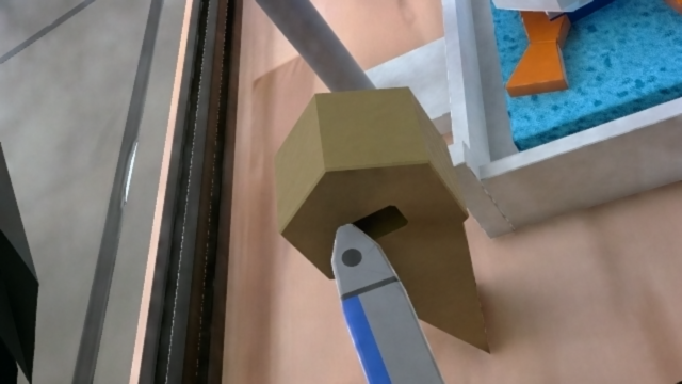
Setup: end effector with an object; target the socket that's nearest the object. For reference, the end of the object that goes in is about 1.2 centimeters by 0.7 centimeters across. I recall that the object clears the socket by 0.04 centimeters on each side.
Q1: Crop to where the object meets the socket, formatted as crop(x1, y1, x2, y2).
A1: crop(190, 104, 470, 384)
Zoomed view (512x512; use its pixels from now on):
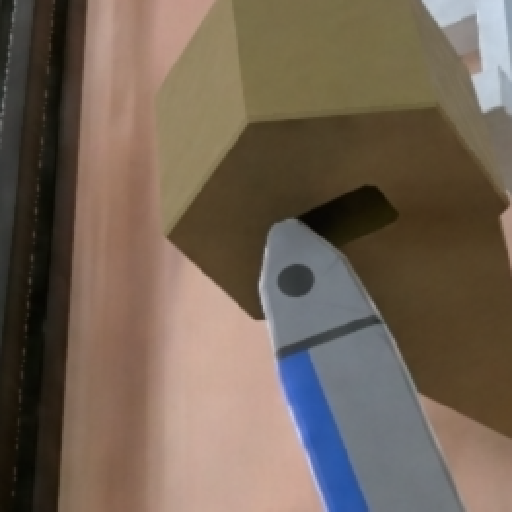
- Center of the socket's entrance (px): [338, 222]
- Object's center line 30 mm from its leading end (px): [381, 477]
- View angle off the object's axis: 58 degrees
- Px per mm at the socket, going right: 8.7
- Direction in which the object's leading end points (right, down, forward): [-0.31, -0.76, 0.57]
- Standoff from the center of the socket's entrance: 3.0 mm
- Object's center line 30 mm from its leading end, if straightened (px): [320, 472]
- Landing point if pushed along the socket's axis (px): [282, 214]
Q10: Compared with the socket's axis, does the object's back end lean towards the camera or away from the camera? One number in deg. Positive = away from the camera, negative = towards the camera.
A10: 8
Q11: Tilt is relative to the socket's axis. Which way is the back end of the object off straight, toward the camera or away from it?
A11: Away from the camera, by 8°.
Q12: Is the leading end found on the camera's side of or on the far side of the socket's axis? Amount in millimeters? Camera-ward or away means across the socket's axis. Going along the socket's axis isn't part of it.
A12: Camera's side, 3.1 mm
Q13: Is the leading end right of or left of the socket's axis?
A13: Left
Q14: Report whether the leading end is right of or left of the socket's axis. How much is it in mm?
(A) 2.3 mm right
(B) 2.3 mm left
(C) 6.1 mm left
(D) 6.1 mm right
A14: C
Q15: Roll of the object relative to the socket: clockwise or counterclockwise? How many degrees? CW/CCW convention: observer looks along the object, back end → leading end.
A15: Clockwise, 21 degrees
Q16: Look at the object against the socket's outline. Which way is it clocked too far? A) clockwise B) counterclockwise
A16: A
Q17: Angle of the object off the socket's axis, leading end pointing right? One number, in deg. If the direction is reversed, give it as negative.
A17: -11
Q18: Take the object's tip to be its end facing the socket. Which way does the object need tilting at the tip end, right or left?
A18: Right
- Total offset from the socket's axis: 6.9 mm
